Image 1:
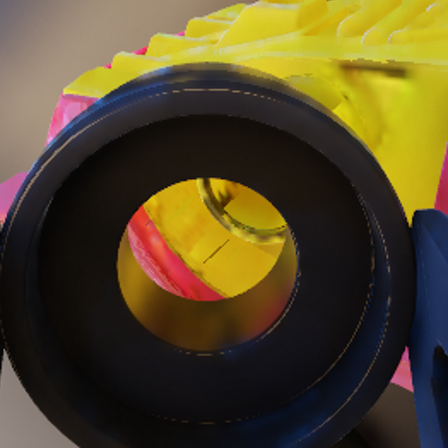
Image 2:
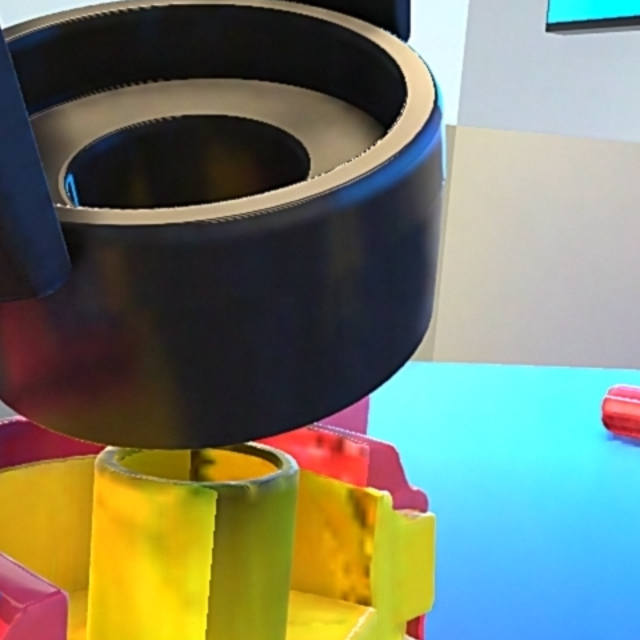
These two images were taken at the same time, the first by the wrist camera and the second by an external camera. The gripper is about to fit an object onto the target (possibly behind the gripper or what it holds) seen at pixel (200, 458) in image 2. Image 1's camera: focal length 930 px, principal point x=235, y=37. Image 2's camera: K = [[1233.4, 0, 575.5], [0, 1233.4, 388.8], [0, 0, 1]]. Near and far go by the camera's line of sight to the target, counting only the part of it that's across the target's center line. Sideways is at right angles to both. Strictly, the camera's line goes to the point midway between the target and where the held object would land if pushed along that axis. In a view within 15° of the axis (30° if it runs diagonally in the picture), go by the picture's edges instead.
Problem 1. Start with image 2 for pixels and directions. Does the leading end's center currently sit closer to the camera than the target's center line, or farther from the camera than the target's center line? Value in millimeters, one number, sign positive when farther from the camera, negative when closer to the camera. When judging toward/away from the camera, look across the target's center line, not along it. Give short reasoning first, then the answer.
Image 2: leading end at x=211, y=306, target at x=200, y=458
Image 1: leading end at x=207, y=223, target at x=253, y=183
Let g be the gap along the axis, d the offset away from image 2's camera, and s the offset to the right in image 2
s ≈ 0.2 mm
In image 2 it looks 15.2 mm out along the axis: 0.96 g + 0.26 d = 15.2
In image 1 it looks 8.2 mm out along the axis: 0.55 g + 0.82 d - 0.12 s = 8.2
Solving: g = 16.0 mm, d = -0.7 mm
Final answer: -0.7
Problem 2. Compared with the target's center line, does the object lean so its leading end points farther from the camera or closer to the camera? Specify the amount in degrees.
26° farther
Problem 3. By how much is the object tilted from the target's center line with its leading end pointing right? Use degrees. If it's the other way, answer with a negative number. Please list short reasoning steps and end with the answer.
Leading end at x=211, y=306
20 mm back along its center line: x=181, y=122
If it were straight, that would be at x=225, y=102
The difference has a component of 41.1 px left
At about 11.26 px/mm, that's 41.1 / 11.26 = 3.7 mm
Its rear end leans asin(3.7 / 20) = 11° that way, so its leading end points right
Final answer: +11
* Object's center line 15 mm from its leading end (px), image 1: x=207, y=265
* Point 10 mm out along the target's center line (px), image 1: x=223, y=209
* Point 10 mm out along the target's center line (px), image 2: x=206, y=363
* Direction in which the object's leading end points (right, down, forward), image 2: [-0.05, 0.78, 0.62]
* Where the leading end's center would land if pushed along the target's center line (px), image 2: x=201, y=461
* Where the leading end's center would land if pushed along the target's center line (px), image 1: x=256, y=179
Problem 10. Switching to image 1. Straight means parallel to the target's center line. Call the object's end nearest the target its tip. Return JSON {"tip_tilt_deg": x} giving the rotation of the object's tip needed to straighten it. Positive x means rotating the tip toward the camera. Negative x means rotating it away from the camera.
{"tip_tilt_deg": 25}
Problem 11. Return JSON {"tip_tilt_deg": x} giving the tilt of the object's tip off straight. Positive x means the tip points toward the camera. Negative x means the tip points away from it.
{"tip_tilt_deg": -25}
